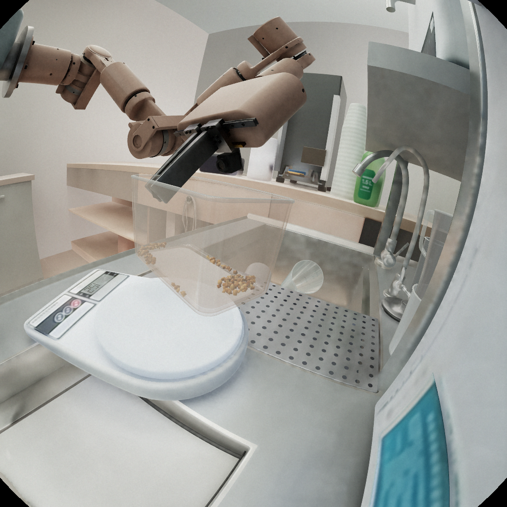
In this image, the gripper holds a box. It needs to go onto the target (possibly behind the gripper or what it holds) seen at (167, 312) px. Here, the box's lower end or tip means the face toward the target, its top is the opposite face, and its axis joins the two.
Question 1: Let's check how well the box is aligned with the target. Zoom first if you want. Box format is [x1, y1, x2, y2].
[60, 140, 350, 430]
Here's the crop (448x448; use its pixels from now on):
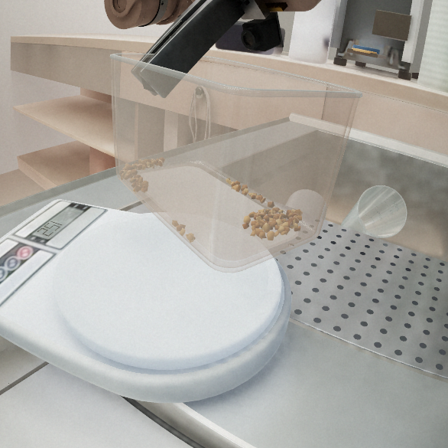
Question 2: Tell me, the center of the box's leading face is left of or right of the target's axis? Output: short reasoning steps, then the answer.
Lower end at x=205, y=203, target at x=166, y=266
Gap along the axis ≈ 36.0 mm
Pushed straight on, it lands at x=203, y=253
Its miss has a component of 37.5 px right
Scale that way ≈ 1.58 px/mm
Offset = 37.5 / 1.58 = 23.7 mm
Answer: right
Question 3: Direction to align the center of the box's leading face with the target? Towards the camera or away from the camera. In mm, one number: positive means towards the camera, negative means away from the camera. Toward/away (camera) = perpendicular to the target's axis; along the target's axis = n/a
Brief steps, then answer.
Lower end at x=205, y=203, target at x=166, y=266
Gap along the axis ≈ 36.0 mm
Pushed straight on, it lands at x=203, y=253
Its miss has a component of 14.3 px away from the camera
Scale that way ≈ 0.94 px/mm
Offset = 14.3 / 0.94 = 15.2 mm
Answer: 15.2
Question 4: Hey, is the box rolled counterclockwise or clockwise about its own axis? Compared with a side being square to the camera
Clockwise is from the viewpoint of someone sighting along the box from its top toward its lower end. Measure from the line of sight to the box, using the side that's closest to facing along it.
counterclockwise
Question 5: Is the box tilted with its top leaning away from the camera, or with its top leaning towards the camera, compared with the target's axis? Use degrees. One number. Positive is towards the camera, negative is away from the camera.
0
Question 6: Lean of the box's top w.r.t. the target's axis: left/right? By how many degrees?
right, 1°
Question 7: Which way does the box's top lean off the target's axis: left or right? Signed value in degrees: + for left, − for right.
-1
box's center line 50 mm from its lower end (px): x=211, y=121
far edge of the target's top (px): x=170, y=211
